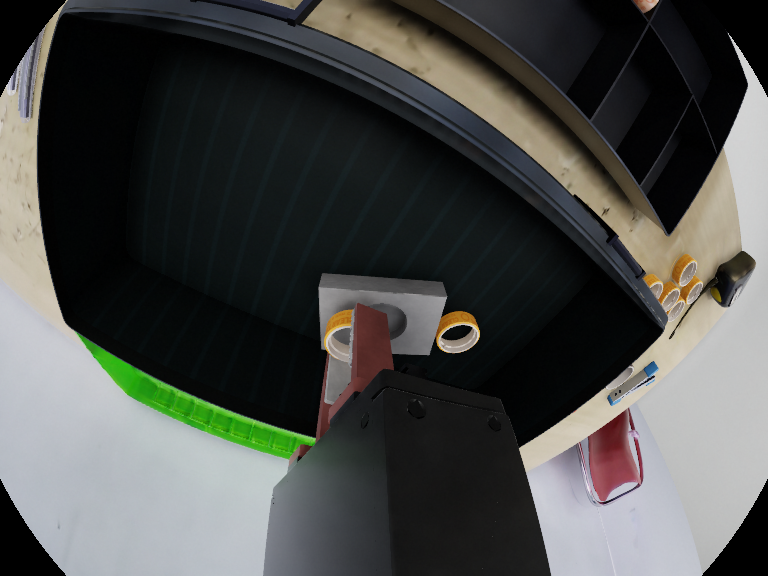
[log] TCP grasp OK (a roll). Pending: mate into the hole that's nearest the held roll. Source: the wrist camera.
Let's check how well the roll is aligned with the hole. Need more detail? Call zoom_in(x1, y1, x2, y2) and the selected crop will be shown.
zoom_in(260, 240, 430, 410)
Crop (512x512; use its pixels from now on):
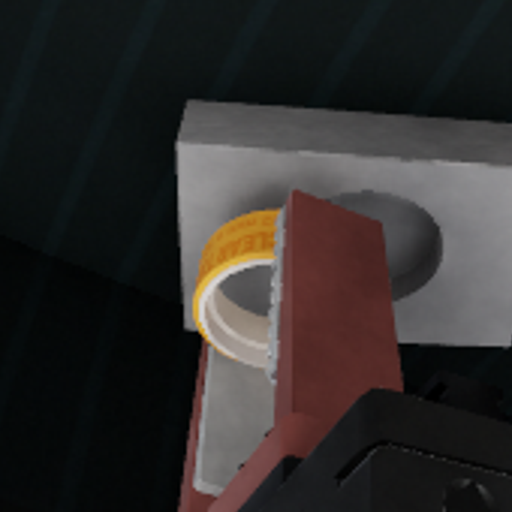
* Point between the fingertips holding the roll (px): [287, 287]
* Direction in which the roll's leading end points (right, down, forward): [-0.03, -0.58, 0.81]
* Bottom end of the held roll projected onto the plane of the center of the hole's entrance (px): [286, 220]
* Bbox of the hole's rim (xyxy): [286, 190, 443, 306]
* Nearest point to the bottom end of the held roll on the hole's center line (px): [366, 302]
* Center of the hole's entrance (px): [365, 251]

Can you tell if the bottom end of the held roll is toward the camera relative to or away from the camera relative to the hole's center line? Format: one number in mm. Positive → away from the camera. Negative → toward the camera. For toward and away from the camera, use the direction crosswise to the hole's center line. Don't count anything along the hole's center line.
-9.0

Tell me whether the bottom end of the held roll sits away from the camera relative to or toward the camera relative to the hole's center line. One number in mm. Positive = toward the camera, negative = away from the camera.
9.0
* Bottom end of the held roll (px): [282, 270]
